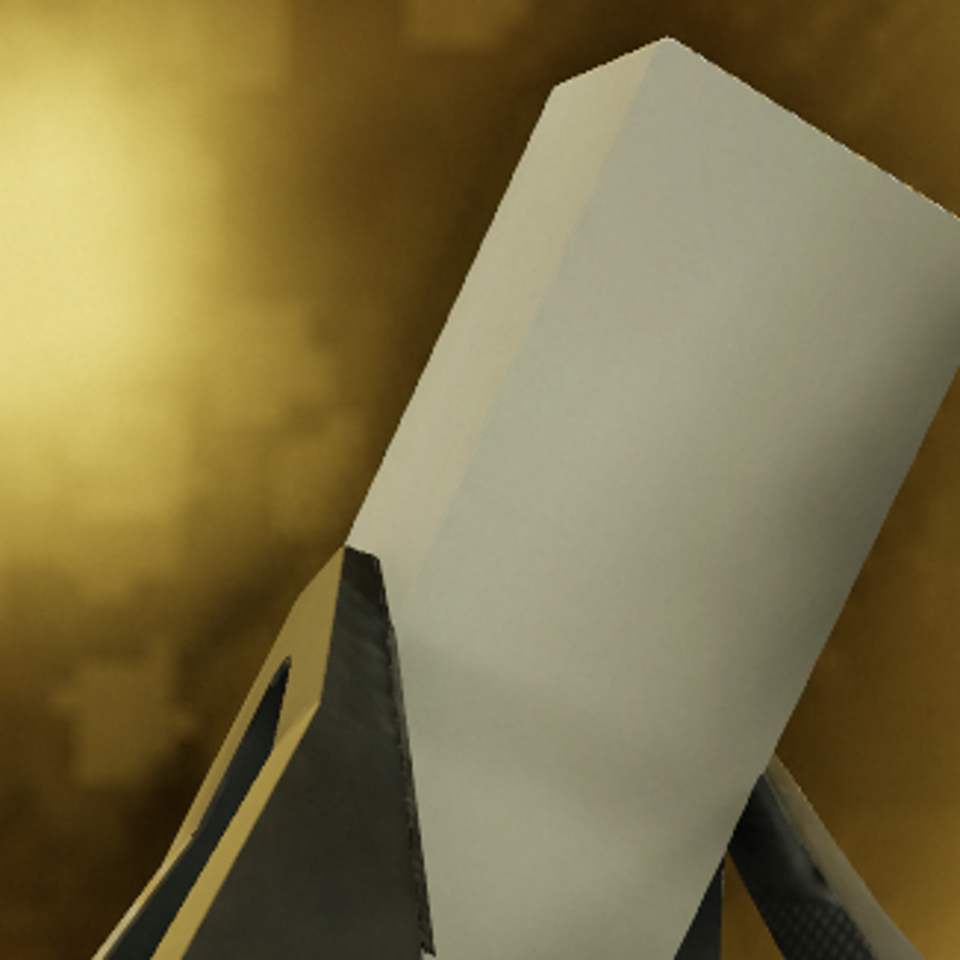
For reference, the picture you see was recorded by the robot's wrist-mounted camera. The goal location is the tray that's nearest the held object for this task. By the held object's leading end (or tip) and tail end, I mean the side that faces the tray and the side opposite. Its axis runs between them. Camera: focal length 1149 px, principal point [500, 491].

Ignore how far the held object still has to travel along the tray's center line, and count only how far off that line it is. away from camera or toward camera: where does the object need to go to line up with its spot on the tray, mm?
toward camera, 15.5 mm
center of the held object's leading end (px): [552, 517]
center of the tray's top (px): [458, 449]
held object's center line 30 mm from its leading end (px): [651, 564]
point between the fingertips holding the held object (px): [534, 655]
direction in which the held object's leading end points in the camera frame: [-0.34, -0.16, 0.93]
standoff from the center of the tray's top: 2.3 mm
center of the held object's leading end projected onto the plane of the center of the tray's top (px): [545, 514]
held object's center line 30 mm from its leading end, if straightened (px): [651, 558]
